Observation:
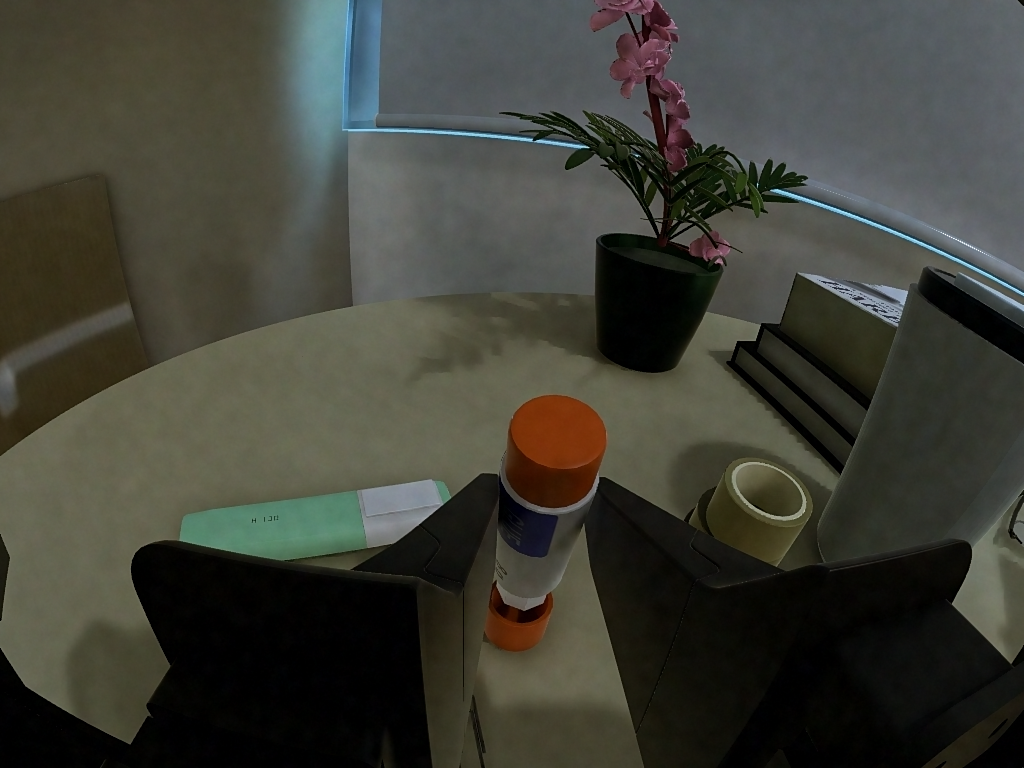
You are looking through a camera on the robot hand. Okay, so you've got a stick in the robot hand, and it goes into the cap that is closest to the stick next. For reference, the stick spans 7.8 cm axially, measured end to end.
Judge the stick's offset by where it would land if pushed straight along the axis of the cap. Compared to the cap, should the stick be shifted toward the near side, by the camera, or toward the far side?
Toward the near side, 2.0 mm.
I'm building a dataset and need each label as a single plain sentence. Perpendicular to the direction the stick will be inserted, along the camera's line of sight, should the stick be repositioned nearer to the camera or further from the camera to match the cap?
It should be repositioned nearer to the camera.
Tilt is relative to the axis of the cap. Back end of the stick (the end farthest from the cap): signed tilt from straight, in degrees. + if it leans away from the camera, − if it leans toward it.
-13.3°
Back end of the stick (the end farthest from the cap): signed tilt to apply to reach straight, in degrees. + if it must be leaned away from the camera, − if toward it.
13.3°
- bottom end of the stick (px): (523, 585)
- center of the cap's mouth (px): (520, 599)
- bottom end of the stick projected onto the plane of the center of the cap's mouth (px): (521, 594)
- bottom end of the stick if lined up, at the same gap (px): (522, 590)
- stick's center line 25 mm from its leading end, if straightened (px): (533, 536)
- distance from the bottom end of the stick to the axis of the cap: 2.0 mm
